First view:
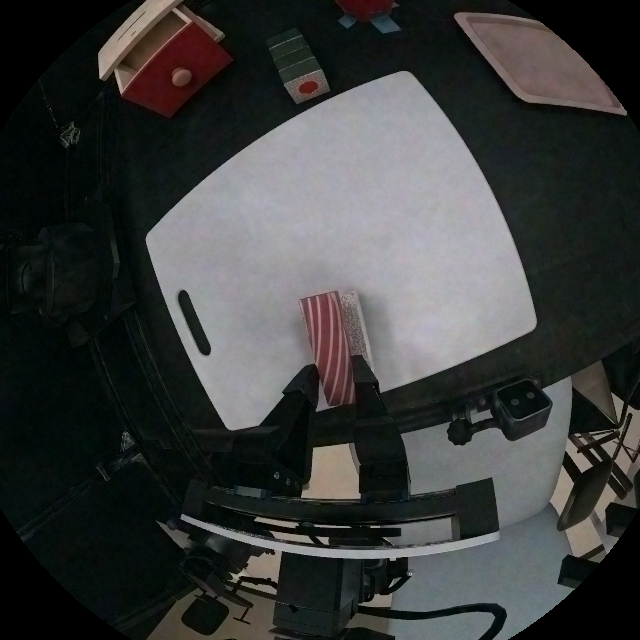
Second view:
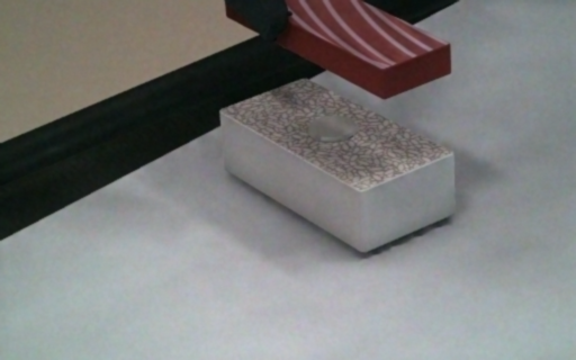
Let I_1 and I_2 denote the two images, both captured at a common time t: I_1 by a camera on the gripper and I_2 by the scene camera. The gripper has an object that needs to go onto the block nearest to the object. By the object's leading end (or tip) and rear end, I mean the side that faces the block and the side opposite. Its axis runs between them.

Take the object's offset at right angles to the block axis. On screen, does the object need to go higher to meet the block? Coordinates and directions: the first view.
No
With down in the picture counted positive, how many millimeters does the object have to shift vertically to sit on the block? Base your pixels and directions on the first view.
3.8 mm
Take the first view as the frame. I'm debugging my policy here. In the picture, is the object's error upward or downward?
Upward
